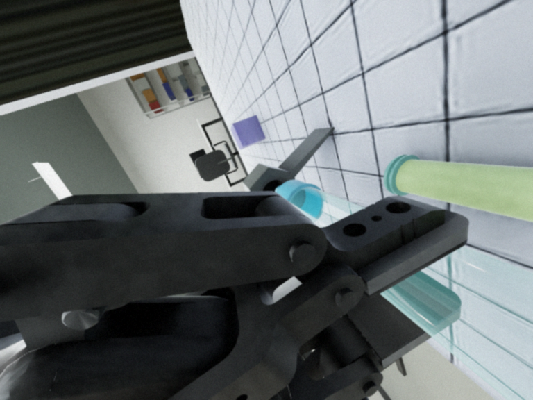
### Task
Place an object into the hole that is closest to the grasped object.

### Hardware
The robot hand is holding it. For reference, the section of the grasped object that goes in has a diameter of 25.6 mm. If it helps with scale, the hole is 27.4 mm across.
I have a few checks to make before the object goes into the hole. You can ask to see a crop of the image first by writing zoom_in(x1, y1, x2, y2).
zoom_in(230, 150, 340, 260)
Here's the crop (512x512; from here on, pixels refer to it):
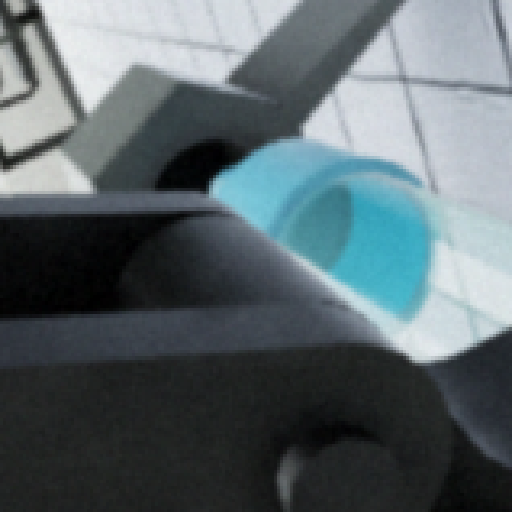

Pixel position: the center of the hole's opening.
(213, 204)

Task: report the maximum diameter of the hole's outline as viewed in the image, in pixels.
131 px

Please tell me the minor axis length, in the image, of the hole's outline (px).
117 px

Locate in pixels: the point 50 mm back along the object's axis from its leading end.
(361, 268)

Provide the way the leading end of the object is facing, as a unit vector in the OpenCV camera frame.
[-0.33, -0.27, 0.90]

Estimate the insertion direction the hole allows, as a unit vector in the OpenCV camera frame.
[-0.31, -0.28, 0.91]

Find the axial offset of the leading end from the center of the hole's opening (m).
0.0041 m

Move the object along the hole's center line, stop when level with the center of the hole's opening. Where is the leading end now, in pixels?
(226, 187)

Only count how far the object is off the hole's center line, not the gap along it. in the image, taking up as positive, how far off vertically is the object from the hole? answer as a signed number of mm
+3.3 mm

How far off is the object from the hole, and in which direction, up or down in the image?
3.3 mm up

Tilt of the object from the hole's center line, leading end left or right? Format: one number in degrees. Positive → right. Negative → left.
-1
